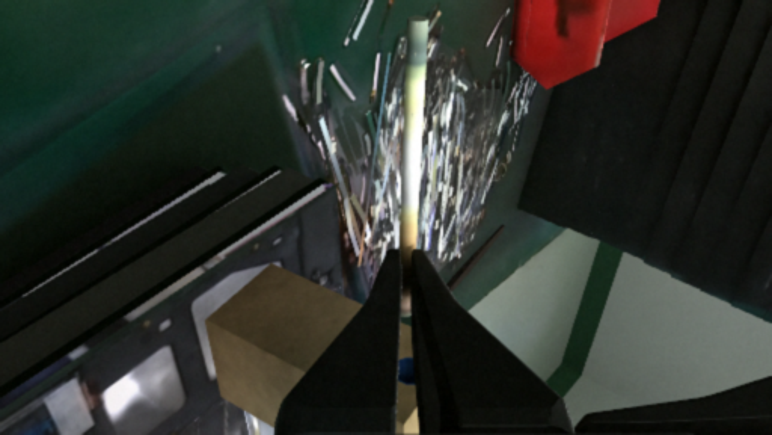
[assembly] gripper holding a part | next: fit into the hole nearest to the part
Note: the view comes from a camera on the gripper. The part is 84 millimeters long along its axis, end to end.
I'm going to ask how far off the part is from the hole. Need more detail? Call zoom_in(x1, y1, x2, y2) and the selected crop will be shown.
zoom_in(300, 180, 500, 380)
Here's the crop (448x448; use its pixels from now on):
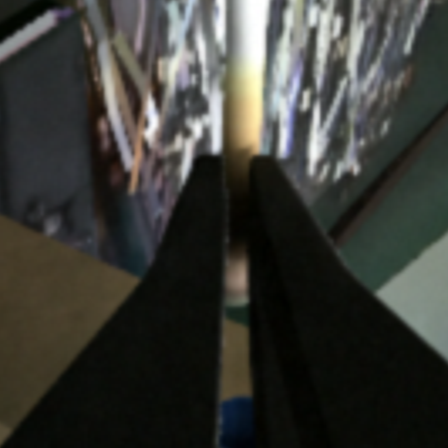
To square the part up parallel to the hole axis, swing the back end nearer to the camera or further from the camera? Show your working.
Leading end at x=233, y=294
30 mm back along its center line: x=242, y=97
If it were straight, that would be at x=240, y=112
The difference has a component of 16.3 px further from the camera
At about 5.19 px/mm, that's 16.3 / 5.19 = 3.1 mm
Its back end leans asin(3.1 / 30) = 6° that way, so its leading end points nearer to the camera
Final answer: nearer
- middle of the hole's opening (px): x=246, y=426
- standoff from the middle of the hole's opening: 25.9 mm
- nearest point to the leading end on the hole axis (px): x=253, y=293
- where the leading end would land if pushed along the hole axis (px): x=228, y=426
